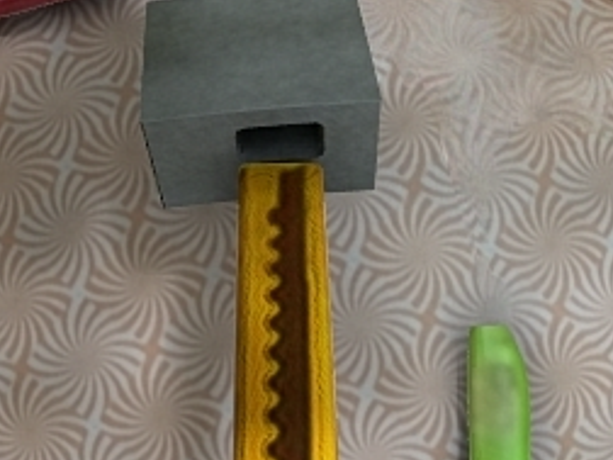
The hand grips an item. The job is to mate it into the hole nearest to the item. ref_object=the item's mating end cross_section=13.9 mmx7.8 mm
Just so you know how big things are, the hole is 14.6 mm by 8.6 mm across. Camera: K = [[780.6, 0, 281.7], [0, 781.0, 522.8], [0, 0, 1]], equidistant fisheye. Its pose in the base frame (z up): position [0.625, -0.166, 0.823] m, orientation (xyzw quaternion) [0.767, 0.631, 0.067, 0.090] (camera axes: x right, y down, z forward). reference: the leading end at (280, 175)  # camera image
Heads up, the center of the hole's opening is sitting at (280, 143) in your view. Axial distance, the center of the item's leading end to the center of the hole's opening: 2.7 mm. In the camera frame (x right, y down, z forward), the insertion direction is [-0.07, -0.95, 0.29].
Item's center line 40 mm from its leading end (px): (283, 376)
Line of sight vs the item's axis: 45°
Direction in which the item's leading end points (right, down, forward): [-0.01, -0.94, 0.34]
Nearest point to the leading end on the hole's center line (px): (281, 154)
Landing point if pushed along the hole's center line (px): (279, 164)

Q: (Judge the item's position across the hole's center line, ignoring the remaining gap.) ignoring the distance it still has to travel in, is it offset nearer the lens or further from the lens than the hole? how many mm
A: further from the lens, 5.4 mm

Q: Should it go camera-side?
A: Yes.

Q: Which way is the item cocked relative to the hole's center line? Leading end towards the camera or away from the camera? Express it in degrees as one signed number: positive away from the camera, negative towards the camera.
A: 3

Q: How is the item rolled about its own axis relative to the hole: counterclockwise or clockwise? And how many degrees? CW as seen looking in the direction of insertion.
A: Clockwise, 2°

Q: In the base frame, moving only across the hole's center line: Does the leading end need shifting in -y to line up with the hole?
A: No

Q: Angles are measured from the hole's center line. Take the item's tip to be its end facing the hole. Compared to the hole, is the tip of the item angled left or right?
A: Right.

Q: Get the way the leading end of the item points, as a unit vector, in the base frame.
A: [-0.83, 0.14, -0.54]

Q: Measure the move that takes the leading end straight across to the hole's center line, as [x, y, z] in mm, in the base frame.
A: [-2.6, 0.8, 4.7]

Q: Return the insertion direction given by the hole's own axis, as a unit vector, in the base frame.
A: [-0.86, 0.09, -0.49]
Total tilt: 5°
